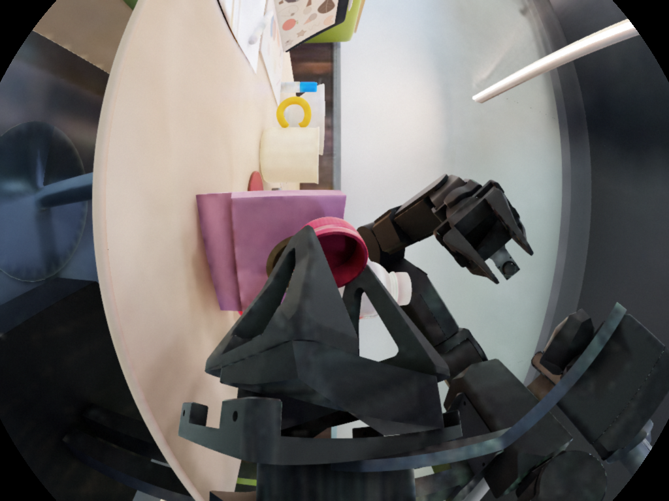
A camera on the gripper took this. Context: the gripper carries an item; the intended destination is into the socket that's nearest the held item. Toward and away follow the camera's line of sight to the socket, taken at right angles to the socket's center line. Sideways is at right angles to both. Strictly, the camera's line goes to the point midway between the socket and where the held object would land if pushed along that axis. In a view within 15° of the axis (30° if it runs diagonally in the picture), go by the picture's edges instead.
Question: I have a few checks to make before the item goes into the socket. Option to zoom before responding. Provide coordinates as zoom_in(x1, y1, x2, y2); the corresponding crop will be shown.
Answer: zoom_in(200, 80, 420, 300)
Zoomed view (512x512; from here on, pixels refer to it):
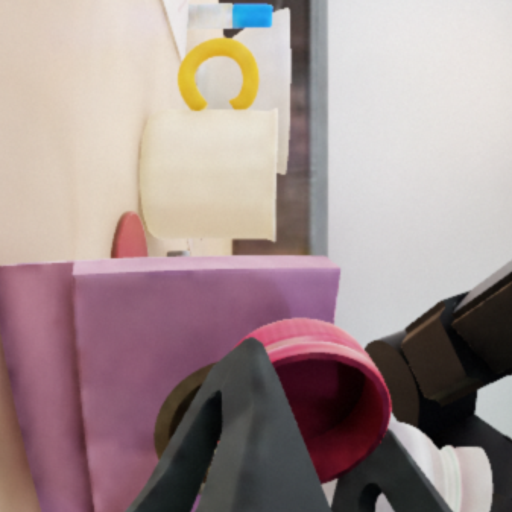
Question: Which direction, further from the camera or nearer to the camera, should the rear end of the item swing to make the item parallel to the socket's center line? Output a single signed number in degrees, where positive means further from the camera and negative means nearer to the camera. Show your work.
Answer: If it were straight, the item would be seen about 33° from end-on
It's seen about 37° from end-on
Its rear end leans 37 - 33 = 4° further from the camera, so its leading end points nearer to the camera
Final answer: -4
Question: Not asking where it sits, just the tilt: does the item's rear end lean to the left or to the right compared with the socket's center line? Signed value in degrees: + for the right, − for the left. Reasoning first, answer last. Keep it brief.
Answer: Leading end at [292, 382]
10 mm back along its center line: [299, 406]
If it were straight, that would be at [304, 401]
The difference has a component of 6.5 px to the left
At about 4.12 px/mm, that's 6.5 / 4.12 = 1.6 mm
Its rear end leans asin(1.6 / 10) = 9° that way, so its leading end points to the right
Final answer: -9
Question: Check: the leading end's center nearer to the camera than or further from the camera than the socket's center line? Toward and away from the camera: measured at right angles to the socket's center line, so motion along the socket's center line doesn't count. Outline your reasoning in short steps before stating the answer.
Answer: Leading end at [292, 382], socket at [235, 432]
Gap along the axis ≈ 27.6 mm
Pushed straight in, it lands at [264, 340]
Its miss has a component of 68.1 px nearer to the camera
Scale that way ≈ 2.82 px/mm
Offset = 68.1 / 2.82 = 24.1 mm
Final answer: Nearer
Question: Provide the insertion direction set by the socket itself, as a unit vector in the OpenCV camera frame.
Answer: [-0.32, -0.47, 0.82]
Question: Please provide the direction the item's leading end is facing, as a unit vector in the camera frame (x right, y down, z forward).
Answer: [-0.21, -0.60, 0.78]
